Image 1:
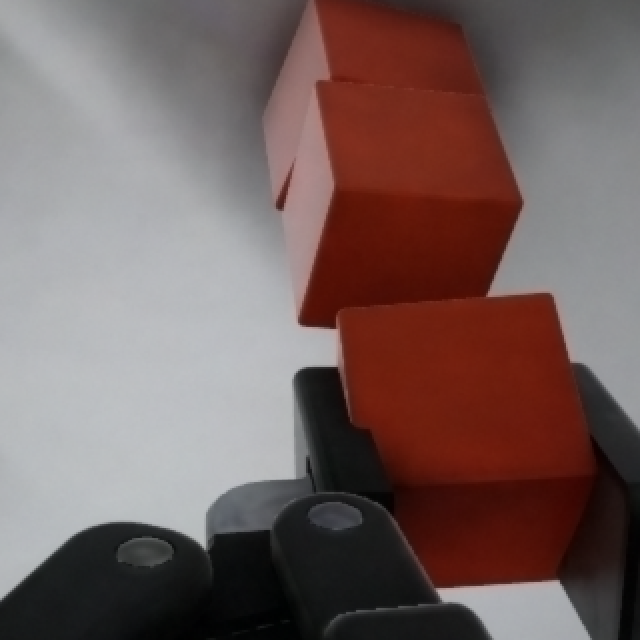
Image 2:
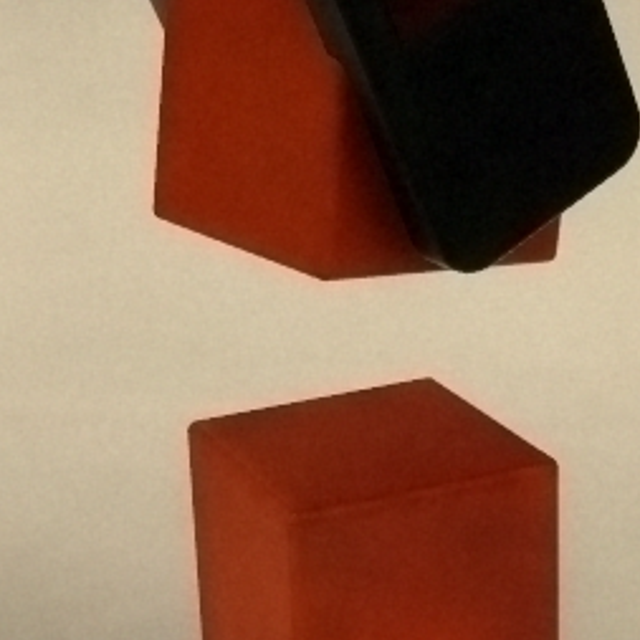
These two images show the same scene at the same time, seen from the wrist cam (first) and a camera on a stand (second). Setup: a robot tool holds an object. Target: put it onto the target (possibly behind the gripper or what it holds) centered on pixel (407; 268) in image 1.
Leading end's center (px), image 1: (437, 361)
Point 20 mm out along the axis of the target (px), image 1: (432, 372)
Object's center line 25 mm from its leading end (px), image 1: (469, 534)
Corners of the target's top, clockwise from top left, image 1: (335, 184), (528, 202), (471, 342), (295, 329)
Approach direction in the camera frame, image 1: [-0.03, -0.70, 0.71]
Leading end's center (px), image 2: (351, 240)
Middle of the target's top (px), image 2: (366, 438)
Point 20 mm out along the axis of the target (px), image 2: (358, 222)
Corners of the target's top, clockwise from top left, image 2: (182, 419), (432, 372), (564, 459), (288, 516)
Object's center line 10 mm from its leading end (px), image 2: (362, 125)
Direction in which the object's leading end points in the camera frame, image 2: [-0.08, 0.96, 0.28]
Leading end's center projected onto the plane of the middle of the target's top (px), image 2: (359, 436)
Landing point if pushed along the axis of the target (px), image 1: (414, 267)

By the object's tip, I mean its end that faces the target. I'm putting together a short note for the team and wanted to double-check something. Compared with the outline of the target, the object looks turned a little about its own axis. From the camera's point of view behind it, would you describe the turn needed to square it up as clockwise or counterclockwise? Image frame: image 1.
Clockwise

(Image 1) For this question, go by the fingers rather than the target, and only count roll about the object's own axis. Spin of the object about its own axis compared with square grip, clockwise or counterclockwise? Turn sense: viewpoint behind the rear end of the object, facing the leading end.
Counterclockwise

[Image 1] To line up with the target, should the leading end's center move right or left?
Left

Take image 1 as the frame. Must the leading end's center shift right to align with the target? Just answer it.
No

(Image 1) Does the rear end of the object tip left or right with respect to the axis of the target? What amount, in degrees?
Left, 3°

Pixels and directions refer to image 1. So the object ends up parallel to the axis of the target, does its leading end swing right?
No

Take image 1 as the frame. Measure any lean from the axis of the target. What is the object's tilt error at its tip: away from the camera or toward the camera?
The tip is off by 8° toward the camera.

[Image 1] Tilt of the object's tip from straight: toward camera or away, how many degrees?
Toward, 8°

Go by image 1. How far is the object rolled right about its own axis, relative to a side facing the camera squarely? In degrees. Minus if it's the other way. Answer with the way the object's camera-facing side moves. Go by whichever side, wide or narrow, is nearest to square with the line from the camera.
9
